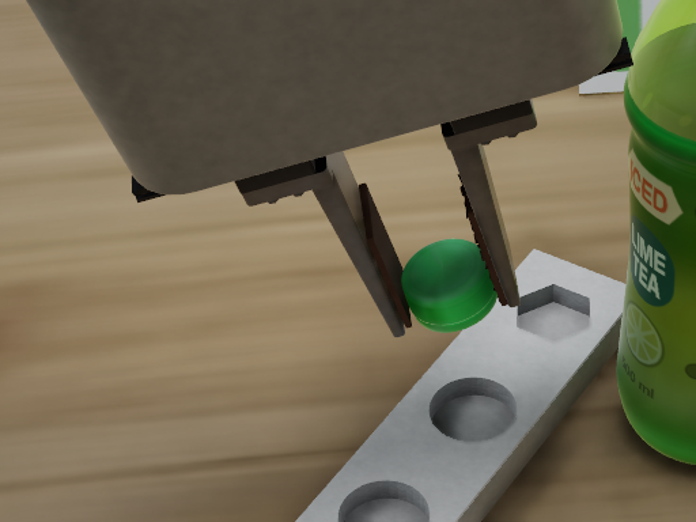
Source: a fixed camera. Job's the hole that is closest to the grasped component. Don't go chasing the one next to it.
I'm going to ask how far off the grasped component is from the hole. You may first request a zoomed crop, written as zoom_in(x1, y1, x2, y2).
zoom_in(310, 242, 590, 522)
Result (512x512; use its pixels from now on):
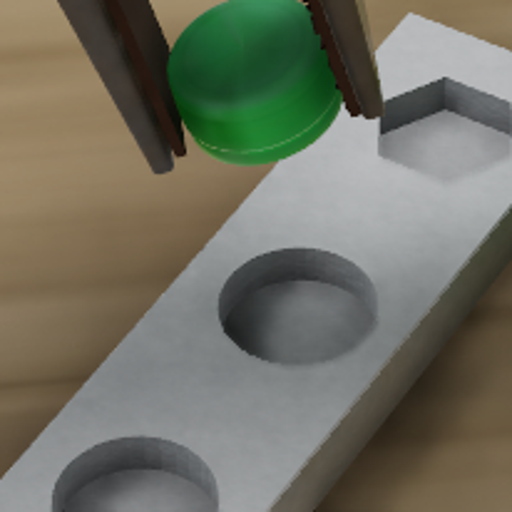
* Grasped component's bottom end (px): (266, 105)
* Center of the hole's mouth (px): (297, 305)
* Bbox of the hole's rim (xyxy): [218, 247, 378, 365]
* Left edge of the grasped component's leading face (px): (188, 122)
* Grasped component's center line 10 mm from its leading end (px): (251, 68)
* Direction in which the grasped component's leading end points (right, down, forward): [0.31, 0.69, 0.66]
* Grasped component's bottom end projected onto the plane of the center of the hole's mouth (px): (275, 297)
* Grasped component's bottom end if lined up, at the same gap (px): (289, 113)

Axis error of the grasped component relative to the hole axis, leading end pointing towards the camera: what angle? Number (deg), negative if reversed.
-2

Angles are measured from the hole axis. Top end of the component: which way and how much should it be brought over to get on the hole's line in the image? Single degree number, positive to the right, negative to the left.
14°

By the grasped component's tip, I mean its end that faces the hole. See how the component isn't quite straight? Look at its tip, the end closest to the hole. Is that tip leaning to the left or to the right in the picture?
Right

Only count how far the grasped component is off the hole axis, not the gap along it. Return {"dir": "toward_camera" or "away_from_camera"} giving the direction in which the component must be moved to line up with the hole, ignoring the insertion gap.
{"dir": "toward_camera"}

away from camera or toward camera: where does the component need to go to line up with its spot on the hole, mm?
toward camera, 2.2 mm
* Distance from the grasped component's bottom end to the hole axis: 4.7 mm
